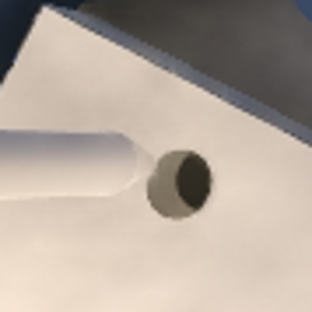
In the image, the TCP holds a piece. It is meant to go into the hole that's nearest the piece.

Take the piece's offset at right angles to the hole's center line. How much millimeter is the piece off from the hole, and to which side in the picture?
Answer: 2.1 mm to the left

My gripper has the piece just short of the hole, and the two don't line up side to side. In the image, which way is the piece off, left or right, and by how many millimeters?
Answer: Left, 2.1 mm

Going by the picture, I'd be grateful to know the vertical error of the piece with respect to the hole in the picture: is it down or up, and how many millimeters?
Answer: Up, 2.3 mm

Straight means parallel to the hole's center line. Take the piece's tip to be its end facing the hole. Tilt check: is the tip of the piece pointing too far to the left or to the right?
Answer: right

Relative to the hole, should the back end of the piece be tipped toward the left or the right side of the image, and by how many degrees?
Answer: Toward the right side, 12 degrees

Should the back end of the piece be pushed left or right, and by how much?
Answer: Right, 12°
